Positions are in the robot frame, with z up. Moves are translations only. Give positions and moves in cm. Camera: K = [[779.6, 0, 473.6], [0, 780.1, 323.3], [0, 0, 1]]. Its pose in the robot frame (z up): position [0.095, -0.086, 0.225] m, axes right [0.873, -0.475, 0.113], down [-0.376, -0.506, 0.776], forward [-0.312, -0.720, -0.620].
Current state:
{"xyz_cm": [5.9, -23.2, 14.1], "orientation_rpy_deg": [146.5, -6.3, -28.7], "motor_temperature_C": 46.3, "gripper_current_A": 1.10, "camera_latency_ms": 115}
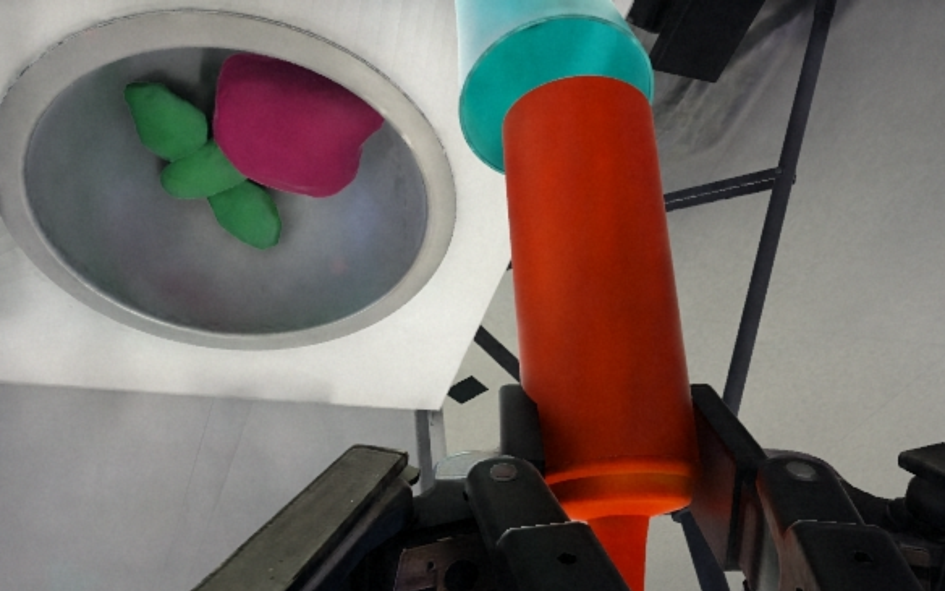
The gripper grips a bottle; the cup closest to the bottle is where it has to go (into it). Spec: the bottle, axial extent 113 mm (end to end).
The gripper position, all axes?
[5.9, -23.2, 14.1]
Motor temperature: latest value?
46.3 C
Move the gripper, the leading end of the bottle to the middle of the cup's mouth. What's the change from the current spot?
[-0.3, 0.1, -0.7]
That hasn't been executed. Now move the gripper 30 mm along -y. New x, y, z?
[5.9, -26.2, 14.1]
